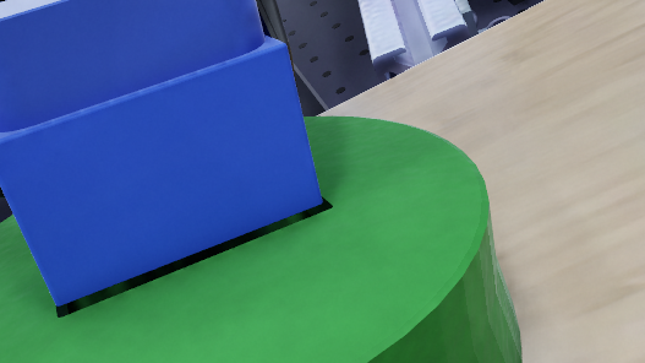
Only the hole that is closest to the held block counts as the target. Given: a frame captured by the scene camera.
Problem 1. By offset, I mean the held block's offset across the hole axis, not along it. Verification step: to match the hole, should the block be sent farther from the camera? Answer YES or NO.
YES

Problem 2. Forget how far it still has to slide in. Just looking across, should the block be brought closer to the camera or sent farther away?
farther away

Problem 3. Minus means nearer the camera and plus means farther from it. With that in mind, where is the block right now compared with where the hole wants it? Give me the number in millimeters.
-2 mm
